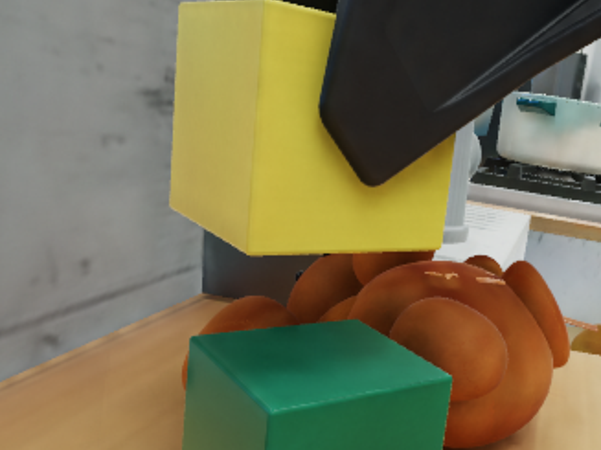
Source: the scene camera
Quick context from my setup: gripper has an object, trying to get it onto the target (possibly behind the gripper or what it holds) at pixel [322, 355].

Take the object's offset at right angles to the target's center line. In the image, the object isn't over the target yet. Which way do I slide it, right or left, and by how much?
Right, 4 mm
